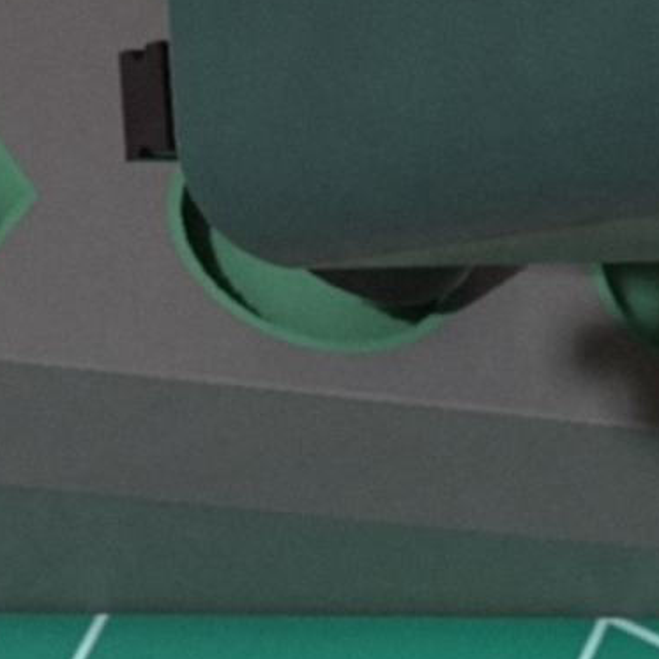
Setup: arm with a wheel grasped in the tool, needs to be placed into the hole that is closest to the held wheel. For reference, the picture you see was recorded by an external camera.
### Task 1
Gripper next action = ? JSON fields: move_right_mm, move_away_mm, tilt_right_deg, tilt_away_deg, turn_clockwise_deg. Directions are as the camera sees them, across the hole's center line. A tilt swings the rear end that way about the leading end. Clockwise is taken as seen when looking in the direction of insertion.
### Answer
{"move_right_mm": -3.1, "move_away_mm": 1.6, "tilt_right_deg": -6, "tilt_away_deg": -10, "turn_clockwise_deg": 0}
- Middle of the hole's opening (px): (320, 229)
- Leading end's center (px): (356, 220)
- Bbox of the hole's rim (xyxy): [180, 123, 457, 341]
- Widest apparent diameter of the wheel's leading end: 245 px
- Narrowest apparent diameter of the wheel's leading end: 142 px
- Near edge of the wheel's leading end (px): (331, 290)
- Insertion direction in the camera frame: [-0.26, 0.63, 0.73]
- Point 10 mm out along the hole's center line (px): (346, 163)
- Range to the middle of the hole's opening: 30.7 cm
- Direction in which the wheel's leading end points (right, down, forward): [-0.40, 0.69, 0.60]
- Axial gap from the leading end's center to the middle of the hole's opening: 0.5 cm
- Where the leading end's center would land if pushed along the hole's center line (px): (344, 250)
